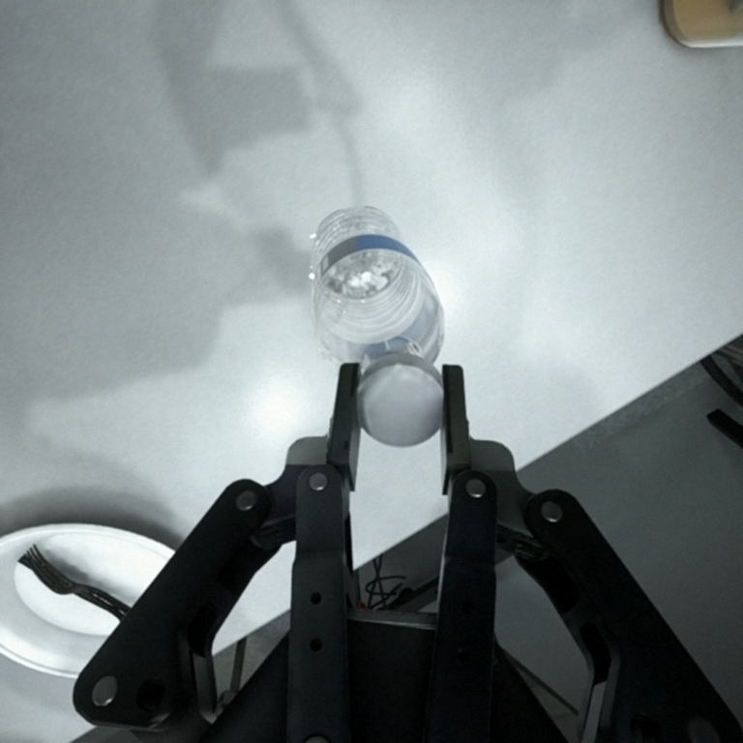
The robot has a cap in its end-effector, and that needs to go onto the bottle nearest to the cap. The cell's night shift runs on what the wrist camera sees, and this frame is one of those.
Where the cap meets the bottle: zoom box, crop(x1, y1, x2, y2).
crop(340, 320, 490, 470)
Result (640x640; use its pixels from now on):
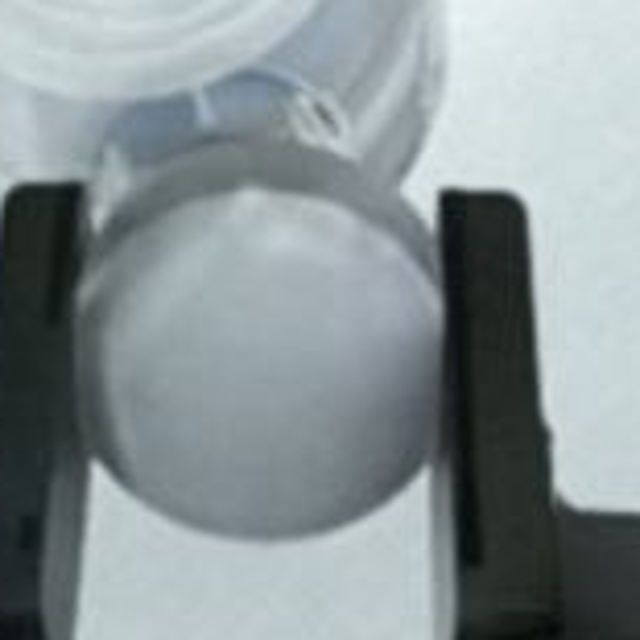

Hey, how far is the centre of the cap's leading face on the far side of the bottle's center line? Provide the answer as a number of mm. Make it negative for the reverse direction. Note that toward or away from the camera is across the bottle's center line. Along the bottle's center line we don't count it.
-2.5

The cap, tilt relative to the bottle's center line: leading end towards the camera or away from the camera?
away

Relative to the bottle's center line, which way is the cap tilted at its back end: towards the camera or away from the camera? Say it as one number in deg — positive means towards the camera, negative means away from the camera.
+9
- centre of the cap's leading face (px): (264, 309)
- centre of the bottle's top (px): (236, 240)
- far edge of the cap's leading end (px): (308, 469)
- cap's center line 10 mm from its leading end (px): (259, 364)
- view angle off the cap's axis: 24 degrees
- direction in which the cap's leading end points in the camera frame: [0.09, -0.37, 0.92]
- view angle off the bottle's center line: 30 degrees
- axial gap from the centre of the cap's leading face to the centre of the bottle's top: 15.9 mm
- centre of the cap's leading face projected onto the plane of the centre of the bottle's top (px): (235, 214)
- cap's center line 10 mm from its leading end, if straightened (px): (285, 377)
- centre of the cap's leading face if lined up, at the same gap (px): (265, 336)
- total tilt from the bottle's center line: 13 degrees
